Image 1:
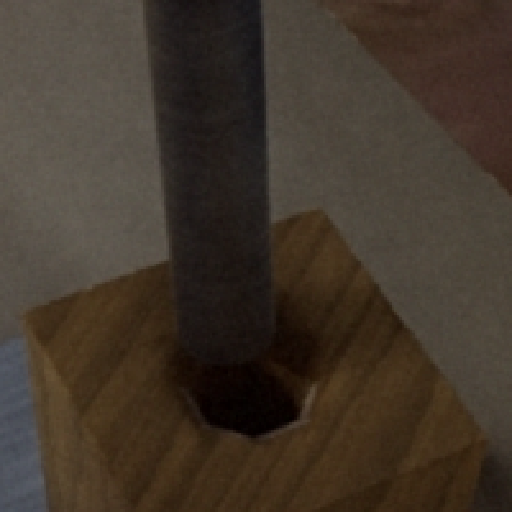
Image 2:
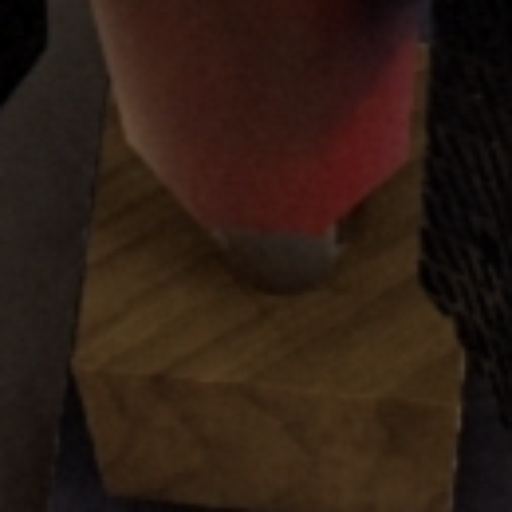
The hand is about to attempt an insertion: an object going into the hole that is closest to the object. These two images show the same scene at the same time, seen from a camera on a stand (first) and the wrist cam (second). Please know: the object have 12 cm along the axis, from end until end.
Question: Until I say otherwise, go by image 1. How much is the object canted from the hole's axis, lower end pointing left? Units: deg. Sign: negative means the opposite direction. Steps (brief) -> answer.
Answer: Lower end at (226, 335)
30 mm back along its center line: (203, 31)
If it were straight, that would be at (235, 60)
The difference has a component of 33.2 px left
At about 14.11 px/mm, that's 33.2 / 14.11 = 2.4 mm
Its back end leans asin(2.4 / 30) = 5° that way, so its lower end points right
Final answer: -5
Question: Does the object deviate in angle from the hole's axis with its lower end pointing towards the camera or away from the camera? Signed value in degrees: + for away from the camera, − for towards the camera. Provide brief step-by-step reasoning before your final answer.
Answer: Lower end at (226, 335)
30 mm back along its center line: (203, 31)
If it were straight, that would be at (235, 60)
The difference has a component of 30.5 px away from the camera
At about 9.43 px/mm, that's 30.5 / 9.43 = 3.2 mm
Its back end leans asin(3.2 / 30) = 6° that way, so its lower end points towards the camera
Final answer: -6
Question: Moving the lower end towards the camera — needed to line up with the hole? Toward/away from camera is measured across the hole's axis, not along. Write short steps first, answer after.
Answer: Image 1: lower end at (226, 335), hole at (250, 373)
Image 2: lower end at (281, 244), hole at (280, 203)
Let g be the gap along the axis, d the offset away from image 1's camera, and s the offset to the right in image 1
s ≈ -2.2 mm
In image 1 it looks 3.1 mm out along the axis: 0.62 g + 0.78 d + 0.01 s = 3.1
In image 2 it looks -3.2 mm out along the axis: 0.38 g - 0.74 d + 0.56 s = -3.2
Solving: g = 1.0 mm, d = 3.2 mm
Final answer: Yes
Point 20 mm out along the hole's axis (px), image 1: (259, 206)
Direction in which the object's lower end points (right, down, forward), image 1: [0.04, 0.64, 0.77]
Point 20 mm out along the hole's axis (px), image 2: (274, 99)
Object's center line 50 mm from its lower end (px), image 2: (266, 51)
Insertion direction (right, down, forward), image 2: [0.10, 0.54, 0.83]
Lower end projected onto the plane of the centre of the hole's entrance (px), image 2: (281, 249)
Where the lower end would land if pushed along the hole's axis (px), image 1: (226, 343)
